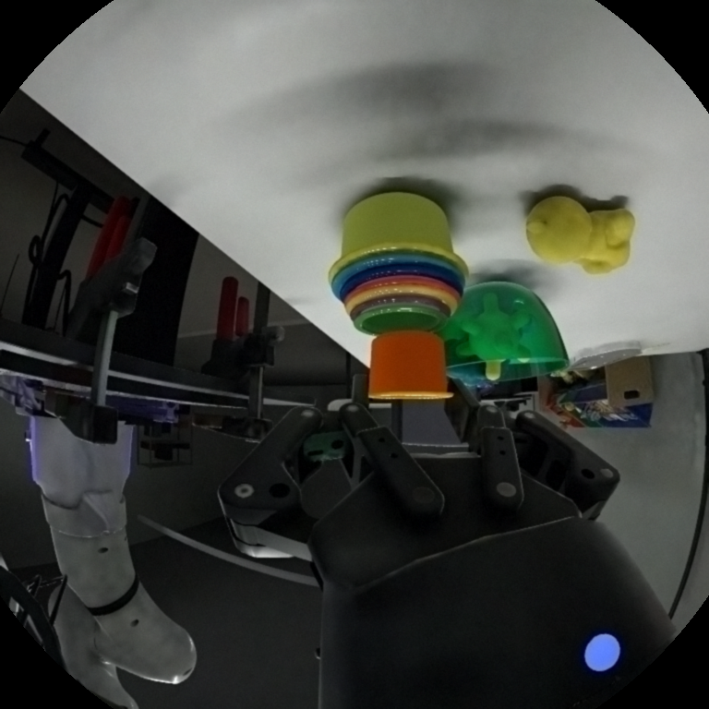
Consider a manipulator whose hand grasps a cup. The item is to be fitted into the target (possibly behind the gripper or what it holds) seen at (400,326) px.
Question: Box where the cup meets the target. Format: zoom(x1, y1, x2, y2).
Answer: zoom(320, 230, 500, 410)
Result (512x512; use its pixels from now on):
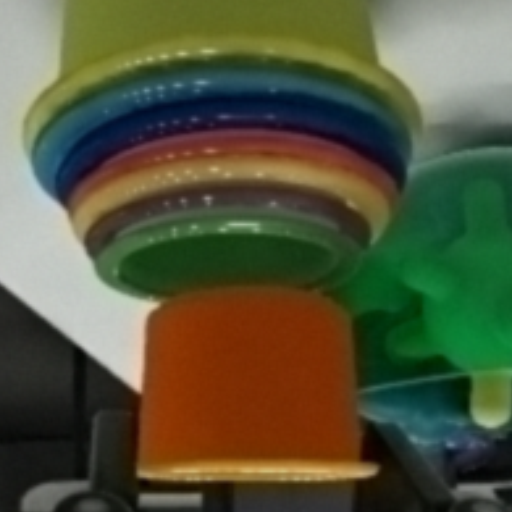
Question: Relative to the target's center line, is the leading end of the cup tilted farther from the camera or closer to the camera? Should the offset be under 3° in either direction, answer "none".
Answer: none
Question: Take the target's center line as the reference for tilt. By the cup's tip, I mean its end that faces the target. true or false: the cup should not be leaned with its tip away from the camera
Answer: false
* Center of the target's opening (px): (228, 273)
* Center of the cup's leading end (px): (248, 309)
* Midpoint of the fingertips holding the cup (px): (243, 453)
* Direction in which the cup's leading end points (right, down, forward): [0.02, -0.98, 0.18]
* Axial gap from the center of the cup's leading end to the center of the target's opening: 7.1 mm
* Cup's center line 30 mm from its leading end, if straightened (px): (252, 456)
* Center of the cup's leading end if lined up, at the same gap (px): (229, 307)
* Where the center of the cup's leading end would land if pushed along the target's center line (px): (246, 276)
